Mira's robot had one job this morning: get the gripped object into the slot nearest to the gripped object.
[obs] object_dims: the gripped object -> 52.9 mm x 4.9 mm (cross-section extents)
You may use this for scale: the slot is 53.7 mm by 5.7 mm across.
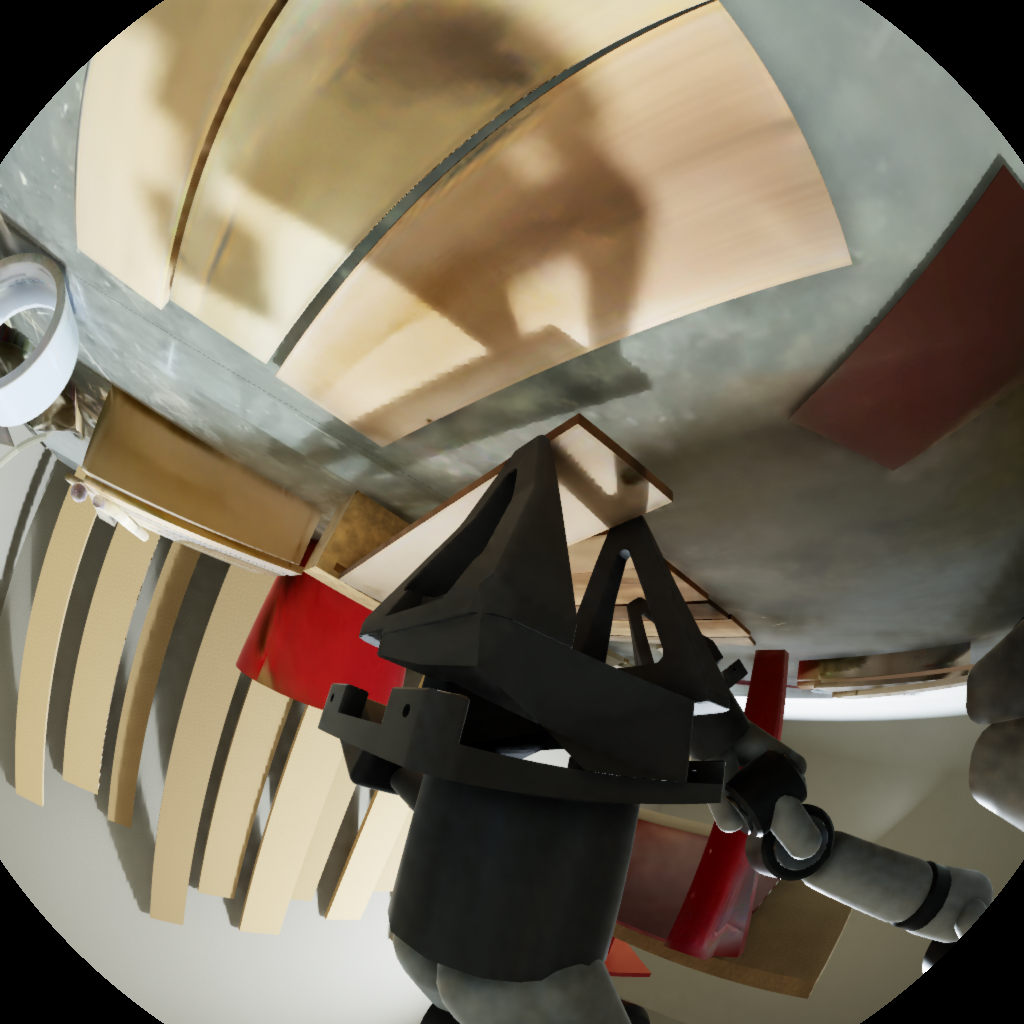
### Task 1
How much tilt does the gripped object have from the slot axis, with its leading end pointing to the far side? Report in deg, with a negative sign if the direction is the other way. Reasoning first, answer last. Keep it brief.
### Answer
Leading end at [370, 593]
50 mm back along its center line: [399, 578]
If it were straight, that would be at [396, 592]
The difference has a component of 5.0 px to the far side
At about 1.48 px/mm, that's 5.0 / 1.48 = 3.4 mm
Its tail end leans asin(3.4 / 50) = 4° that way, so its leading end points to the near side
Answer: -4
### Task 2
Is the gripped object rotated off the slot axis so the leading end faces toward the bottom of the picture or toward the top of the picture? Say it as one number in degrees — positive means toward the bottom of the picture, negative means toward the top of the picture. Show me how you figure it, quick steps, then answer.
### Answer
Leading end at [370, 593]
50 mm back along its center line: [399, 578]
If it were straight, that would be at [396, 592]
The difference has a component of 13.6 px toward the top of the picture
At about 1.61 px/mm, that's 13.6 / 1.61 = 8.4 mm
Its tail end leans asin(8.4 / 50) = 10° that way, so its leading end points toward the bottom of the picture
Answer: 10
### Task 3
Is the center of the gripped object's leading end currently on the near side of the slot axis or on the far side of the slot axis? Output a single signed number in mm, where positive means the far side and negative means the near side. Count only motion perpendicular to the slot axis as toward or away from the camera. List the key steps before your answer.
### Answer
Leading end at [370, 593], slot at [366, 584]
Gap along the axis ≈ 0.5 mm
Pushed straight in, it lands at [370, 593]
Its miss has a component of 3.3 px to the far side
Scale that way ≈ 1.29 px/mm
Offset = 3.3 / 1.29 = 2.6 mm
Answer: 2.6
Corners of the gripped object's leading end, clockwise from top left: [340, 573], [402, 606], [400, 612], [337, 579]
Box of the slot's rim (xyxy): [333, 562, 398, 605]
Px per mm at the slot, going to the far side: 1.3
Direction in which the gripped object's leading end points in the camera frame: [-0.63, 0.34, 0.69]
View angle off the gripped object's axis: 24°
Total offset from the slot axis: 7.2 mm
